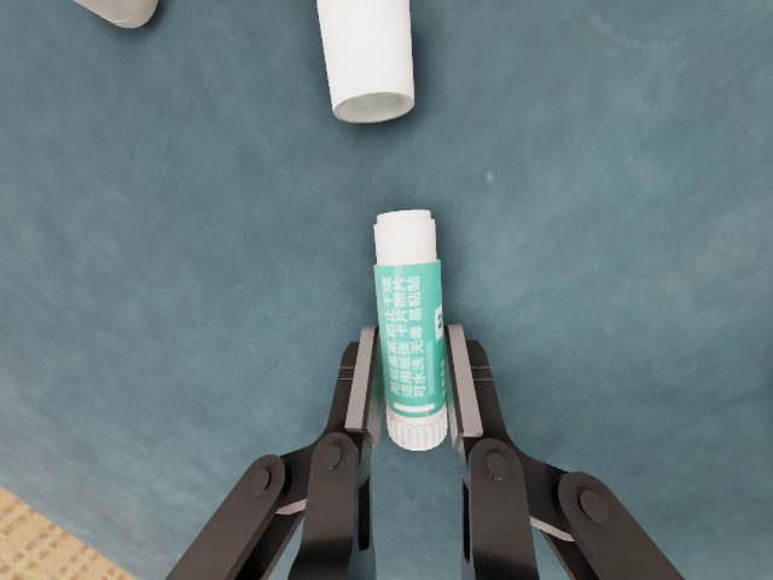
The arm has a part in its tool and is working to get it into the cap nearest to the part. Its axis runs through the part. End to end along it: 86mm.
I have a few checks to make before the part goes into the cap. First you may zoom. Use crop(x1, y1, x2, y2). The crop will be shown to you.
crop(210, 30, 610, 430)
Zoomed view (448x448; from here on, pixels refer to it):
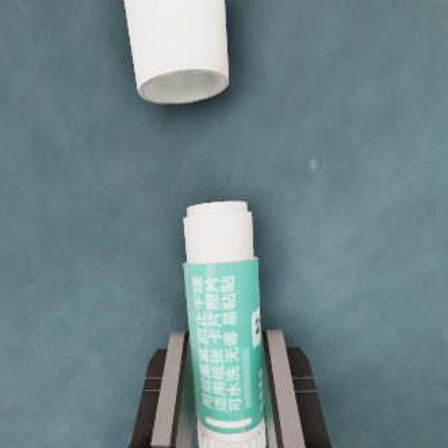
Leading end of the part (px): (216, 205)
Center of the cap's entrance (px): (183, 89)
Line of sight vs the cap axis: 73°
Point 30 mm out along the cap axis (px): (195, 202)
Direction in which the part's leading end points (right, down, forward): [-0.08, -0.98, -0.18]
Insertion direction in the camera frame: [-0.10, -0.94, -0.34]
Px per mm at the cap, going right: 3.6
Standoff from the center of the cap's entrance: 31.6 mm
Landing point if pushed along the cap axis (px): (207, 85)
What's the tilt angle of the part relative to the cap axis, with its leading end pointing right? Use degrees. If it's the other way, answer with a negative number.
+1
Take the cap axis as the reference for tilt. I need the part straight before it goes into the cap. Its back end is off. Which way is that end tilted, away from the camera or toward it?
Toward the camera.
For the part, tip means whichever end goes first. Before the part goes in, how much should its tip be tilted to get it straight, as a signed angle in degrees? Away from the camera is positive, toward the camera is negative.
-9°
